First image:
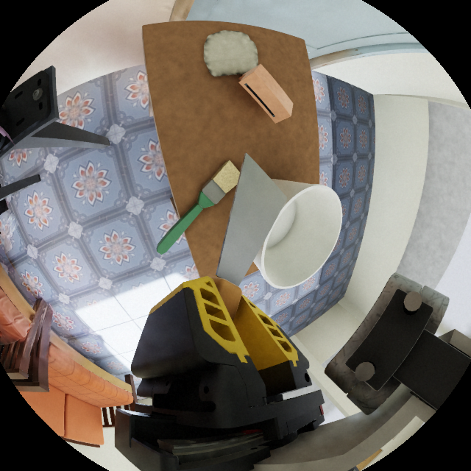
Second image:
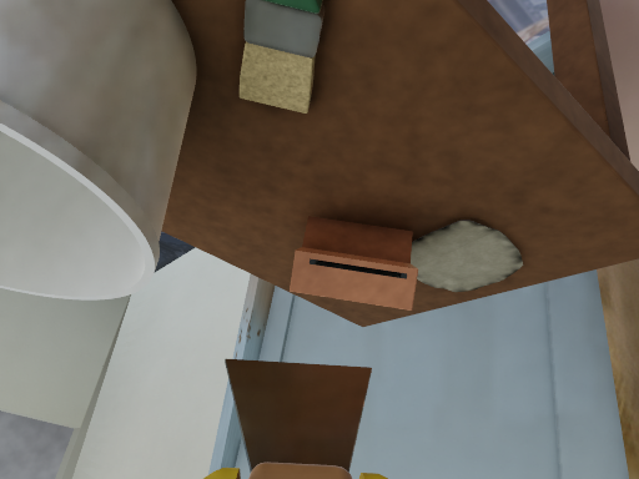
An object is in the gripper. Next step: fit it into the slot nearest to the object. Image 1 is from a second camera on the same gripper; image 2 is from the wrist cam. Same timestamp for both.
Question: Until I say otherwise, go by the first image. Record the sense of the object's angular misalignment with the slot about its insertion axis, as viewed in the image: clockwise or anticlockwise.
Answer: anticlockwise
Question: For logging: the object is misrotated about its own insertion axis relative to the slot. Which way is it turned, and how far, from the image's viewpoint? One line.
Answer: counterclockwise 4 degrees
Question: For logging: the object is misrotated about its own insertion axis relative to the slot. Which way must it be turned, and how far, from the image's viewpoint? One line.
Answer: clockwise 4 degrees
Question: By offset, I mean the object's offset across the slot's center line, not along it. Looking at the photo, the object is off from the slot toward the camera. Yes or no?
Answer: Yes
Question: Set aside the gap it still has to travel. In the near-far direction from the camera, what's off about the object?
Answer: It's too near the camera.
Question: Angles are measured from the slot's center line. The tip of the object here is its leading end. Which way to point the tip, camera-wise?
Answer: Toward the camera.
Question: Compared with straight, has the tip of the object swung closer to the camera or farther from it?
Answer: farther
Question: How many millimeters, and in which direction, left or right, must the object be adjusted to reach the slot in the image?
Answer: 36.6 mm, left
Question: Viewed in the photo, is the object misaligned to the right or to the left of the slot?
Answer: Right
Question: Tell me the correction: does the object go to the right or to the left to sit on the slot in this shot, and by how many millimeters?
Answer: To the left, 36.6 millimeters
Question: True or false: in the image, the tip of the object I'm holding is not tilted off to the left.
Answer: True
